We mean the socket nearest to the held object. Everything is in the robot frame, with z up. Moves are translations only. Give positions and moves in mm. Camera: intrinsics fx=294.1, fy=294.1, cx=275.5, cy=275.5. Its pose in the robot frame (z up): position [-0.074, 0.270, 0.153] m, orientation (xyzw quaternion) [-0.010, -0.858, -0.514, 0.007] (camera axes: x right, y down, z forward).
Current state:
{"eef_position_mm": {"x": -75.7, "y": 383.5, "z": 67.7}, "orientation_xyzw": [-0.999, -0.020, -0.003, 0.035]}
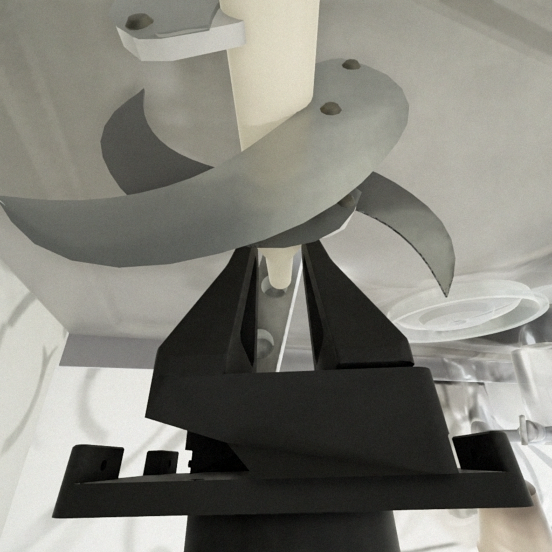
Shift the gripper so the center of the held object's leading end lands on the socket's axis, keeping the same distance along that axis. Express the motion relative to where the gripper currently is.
{"x": 3.4, "y": 0.0, "z": 2.1}

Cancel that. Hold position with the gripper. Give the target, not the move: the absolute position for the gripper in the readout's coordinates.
{"x": -75.7, "y": 383.5, "z": 67.7}
